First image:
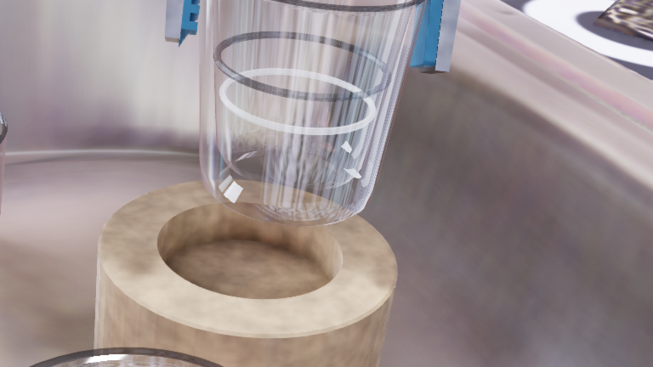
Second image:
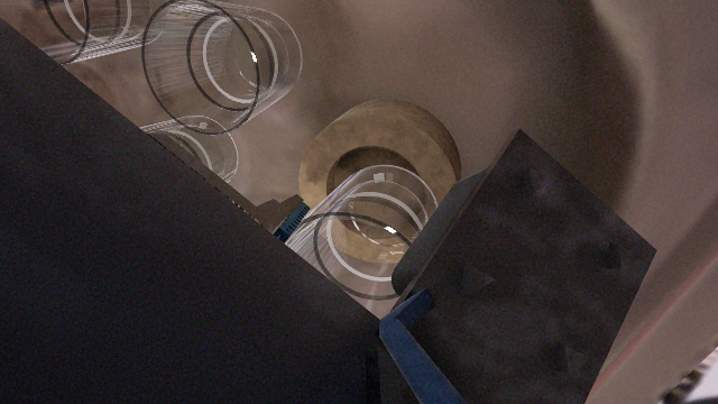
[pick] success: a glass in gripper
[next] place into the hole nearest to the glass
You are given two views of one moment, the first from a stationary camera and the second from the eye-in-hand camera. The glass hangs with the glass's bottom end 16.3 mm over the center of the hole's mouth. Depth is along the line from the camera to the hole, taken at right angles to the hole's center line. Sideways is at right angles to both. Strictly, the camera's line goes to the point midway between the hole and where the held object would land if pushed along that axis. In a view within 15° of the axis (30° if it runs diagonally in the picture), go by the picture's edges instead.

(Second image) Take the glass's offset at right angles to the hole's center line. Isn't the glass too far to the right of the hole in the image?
Yes
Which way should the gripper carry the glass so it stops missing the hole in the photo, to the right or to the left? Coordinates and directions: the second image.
It should carry it to the left.
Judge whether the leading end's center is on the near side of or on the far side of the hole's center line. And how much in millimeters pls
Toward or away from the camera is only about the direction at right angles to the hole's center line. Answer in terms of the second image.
near side, 4.3 mm
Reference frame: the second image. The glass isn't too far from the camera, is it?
No, it isn't.
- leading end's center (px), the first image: x=286, y=186
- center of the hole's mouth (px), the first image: x=251, y=246
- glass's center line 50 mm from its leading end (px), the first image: x=310, y=12
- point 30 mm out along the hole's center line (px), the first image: x=262, y=149
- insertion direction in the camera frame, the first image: [-0.14, 0.89, 0.44]
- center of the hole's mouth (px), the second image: x=374, y=194
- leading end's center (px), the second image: x=387, y=211
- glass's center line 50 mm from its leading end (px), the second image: x=358, y=271
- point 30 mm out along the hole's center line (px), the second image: x=358, y=221
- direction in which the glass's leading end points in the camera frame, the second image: [0.27, -0.41, 0.87]
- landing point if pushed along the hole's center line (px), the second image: x=394, y=197
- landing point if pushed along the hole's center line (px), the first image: x=279, y=236
